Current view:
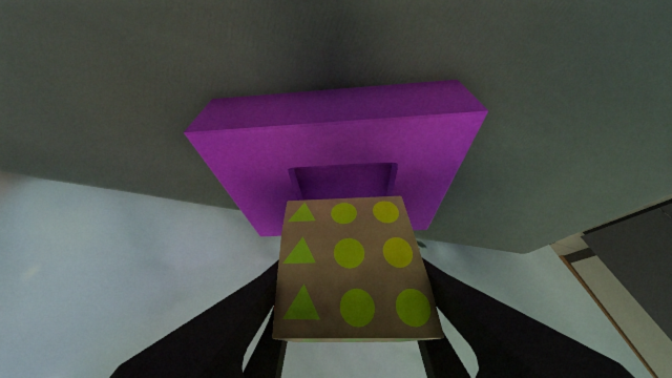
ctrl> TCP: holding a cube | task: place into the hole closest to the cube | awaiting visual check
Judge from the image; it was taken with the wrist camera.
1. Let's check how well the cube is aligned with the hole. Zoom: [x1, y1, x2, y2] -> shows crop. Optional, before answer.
[160, 48, 490, 378]
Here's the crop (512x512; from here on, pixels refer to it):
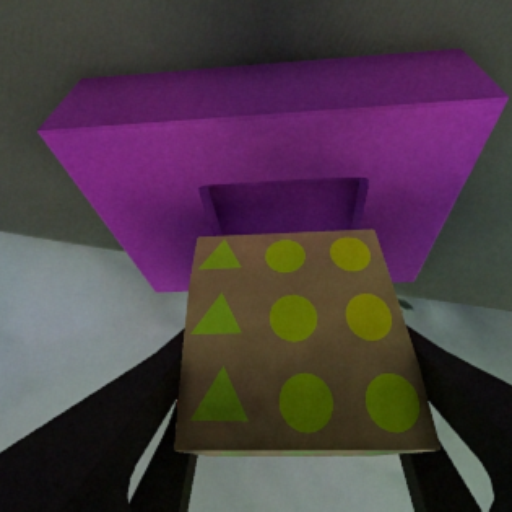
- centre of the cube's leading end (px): [288, 274]
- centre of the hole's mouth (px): [285, 234]
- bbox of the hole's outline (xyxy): [195, 175, 371, 275]
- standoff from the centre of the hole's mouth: 19.7 mm
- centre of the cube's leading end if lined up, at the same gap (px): [287, 274]
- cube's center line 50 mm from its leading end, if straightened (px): [295, 428]
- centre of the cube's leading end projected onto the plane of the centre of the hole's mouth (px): [286, 234]
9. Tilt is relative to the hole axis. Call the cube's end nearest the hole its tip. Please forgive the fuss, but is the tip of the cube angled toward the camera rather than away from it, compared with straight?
Yes
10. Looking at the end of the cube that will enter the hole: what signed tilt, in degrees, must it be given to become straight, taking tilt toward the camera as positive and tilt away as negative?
-3°
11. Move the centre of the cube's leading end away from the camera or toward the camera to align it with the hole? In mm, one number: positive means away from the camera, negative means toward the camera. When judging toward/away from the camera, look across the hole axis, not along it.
0.1
